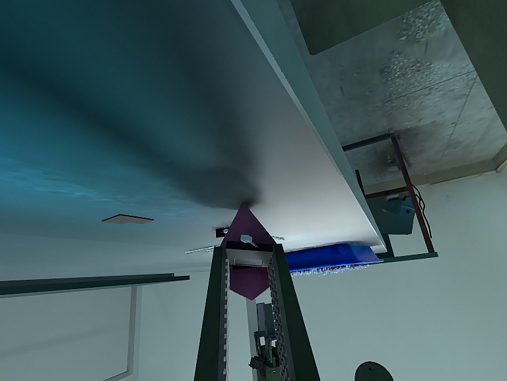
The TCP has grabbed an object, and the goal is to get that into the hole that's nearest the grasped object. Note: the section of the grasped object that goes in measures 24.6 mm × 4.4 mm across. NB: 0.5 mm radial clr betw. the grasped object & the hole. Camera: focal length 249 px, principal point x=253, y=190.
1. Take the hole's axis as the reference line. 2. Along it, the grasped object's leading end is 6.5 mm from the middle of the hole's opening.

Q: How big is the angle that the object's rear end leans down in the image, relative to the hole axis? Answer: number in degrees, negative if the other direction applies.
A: -12
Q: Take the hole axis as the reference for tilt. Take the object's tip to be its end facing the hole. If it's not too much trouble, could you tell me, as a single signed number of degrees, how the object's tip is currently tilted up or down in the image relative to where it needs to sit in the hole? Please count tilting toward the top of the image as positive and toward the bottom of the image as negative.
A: -12°
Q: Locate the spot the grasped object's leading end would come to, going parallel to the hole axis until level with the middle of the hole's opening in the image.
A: x=249, y=262
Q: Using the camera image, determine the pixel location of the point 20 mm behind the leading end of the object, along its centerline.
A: x=249, y=252
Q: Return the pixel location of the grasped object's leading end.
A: x=248, y=262
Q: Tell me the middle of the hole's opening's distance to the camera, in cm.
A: 16.8 cm
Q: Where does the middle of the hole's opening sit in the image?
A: x=248, y=263
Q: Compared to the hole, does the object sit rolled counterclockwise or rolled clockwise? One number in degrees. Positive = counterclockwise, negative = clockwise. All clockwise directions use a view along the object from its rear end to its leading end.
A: -10
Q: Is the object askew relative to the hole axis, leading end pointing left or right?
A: left
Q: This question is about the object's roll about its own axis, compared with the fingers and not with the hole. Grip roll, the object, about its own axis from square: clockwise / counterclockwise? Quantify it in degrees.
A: 7° clockwise
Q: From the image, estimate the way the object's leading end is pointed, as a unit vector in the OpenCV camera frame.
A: [-0.04, 0.52, 0.85]
